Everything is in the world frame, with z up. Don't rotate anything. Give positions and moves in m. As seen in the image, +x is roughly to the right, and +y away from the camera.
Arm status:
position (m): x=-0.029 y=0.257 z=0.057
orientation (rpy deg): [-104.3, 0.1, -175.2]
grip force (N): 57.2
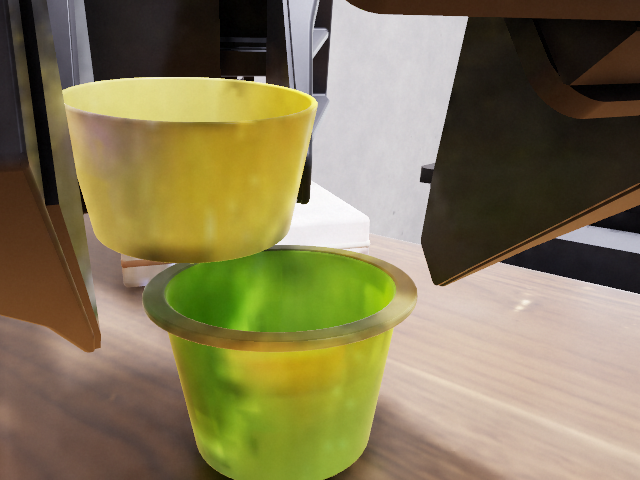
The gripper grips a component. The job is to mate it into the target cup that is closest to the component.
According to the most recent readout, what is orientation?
[-104.3, 0.1, -175.2]

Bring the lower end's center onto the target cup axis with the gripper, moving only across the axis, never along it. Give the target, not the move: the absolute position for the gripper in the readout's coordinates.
x=-0.011 y=0.243 z=0.057

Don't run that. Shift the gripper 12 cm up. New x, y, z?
x=-0.029 y=0.257 z=0.177
